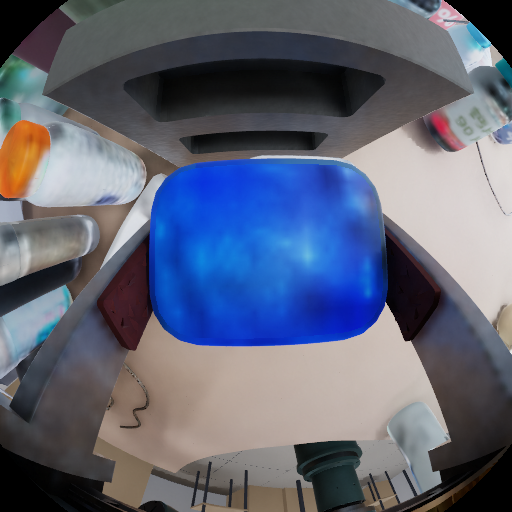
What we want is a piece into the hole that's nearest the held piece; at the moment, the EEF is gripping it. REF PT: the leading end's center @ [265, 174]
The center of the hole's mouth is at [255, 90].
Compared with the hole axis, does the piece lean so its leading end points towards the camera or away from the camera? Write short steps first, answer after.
Leading end at [265, 174]
50 mm back along its center line: [270, 333]
If it were straight, that would be at [269, 319]
The difference has a component of 17.5 px towards the camera
At about 1.47 px/mm, that's 17.5 / 1.47 = 11.9 mm
Its rear end leans asin(11.9 / 50) = 14° that way, so its leading end points away from the camera
Answer: away

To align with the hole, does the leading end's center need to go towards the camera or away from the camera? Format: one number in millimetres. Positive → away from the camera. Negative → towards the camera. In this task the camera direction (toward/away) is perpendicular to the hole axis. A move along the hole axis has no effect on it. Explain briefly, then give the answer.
Leading end at [265, 174], hole at [255, 90]
Gap along the axis ≈ 22.9 mm
Pushed straight in, it lands at [262, 110]
Its miss has a component of 19.7 px away from the camera
Scale that way ≈ 1.46 px/mm
Offset = 19.7 / 1.46 = 13.5 mm
Answer: -13.5
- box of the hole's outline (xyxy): [115, 79, 393, 123]
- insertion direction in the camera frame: [-0.04, -0.98, -0.20]
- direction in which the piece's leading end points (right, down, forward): [-0.03, -1.00, 0.04]
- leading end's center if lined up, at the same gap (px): [258, 165]
